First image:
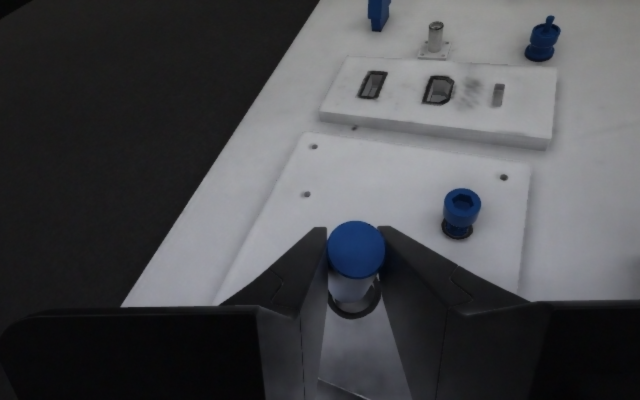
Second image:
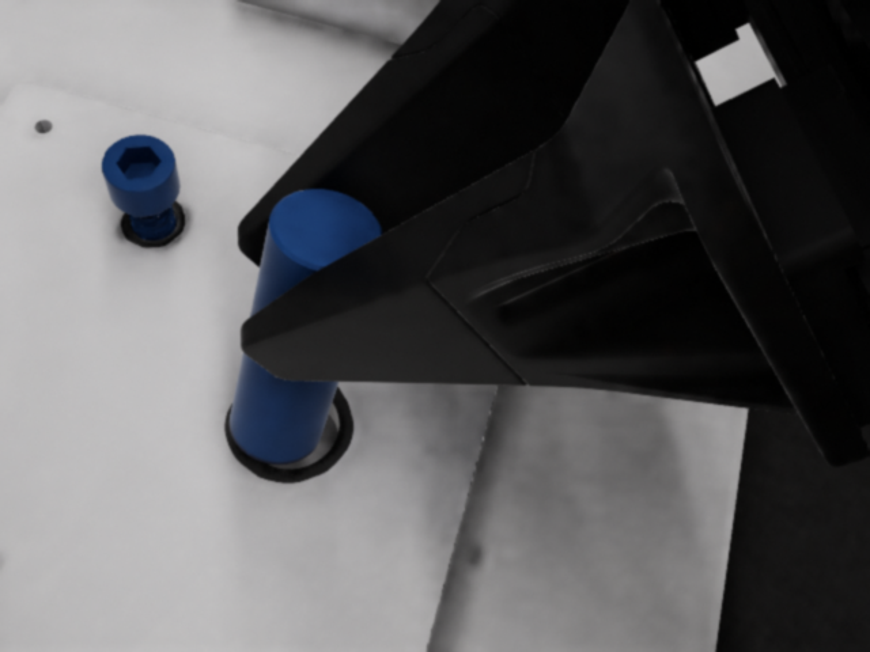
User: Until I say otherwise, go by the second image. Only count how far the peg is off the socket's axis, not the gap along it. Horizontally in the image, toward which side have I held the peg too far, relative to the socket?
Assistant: The left.
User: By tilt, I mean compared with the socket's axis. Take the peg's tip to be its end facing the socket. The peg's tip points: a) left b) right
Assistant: a
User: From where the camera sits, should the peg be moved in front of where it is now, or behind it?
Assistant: behind
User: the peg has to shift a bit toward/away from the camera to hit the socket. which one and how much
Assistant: away, 1 mm
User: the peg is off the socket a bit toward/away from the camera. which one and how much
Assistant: toward, 1 mm
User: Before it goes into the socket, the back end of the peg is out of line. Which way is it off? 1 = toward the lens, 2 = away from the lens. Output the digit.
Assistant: 2
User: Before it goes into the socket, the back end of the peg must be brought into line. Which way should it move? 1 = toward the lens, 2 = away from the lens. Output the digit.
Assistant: 1
